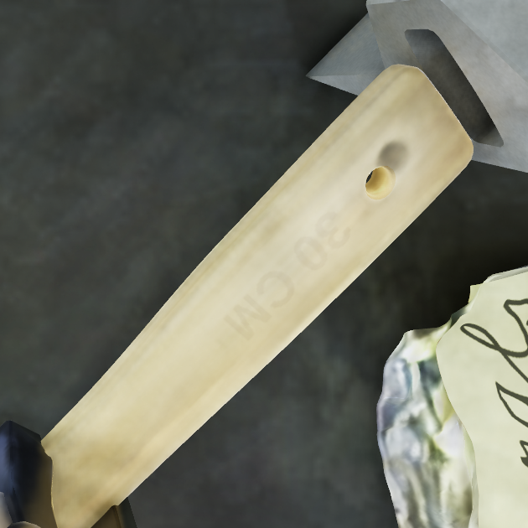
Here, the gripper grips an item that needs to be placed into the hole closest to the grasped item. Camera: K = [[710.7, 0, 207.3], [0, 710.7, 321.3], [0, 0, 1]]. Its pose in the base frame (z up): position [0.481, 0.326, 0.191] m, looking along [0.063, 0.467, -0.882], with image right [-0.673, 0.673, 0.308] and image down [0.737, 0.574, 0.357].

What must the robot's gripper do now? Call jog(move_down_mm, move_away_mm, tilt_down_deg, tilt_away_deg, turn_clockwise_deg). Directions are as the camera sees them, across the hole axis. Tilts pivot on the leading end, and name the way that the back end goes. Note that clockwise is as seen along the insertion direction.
jog(0.1, -1.5, -1, -4, 0)
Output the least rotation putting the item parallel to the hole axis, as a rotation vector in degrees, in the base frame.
[0, -4, -3]
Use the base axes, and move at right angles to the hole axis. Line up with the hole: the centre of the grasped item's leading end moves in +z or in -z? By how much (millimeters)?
+z, 1.4 mm
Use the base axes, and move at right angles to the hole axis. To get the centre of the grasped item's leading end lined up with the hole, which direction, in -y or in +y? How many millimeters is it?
-y, 0.7 mm
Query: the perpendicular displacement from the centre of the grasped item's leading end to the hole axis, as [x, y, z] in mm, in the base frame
[0.0, -0.7, 1.4]
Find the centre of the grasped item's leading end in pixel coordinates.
[440, 103]
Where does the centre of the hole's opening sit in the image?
[454, 89]
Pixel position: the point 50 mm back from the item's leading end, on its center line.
[259, 287]
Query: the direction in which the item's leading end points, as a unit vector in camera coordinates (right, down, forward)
[0.70, -0.71, -0.11]
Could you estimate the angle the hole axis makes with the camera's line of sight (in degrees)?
67°
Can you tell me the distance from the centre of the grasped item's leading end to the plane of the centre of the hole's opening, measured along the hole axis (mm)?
3.1 mm
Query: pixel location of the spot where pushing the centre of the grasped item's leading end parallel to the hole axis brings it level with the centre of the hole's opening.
[451, 92]
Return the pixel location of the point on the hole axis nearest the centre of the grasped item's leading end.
[442, 101]
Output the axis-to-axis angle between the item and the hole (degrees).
4°
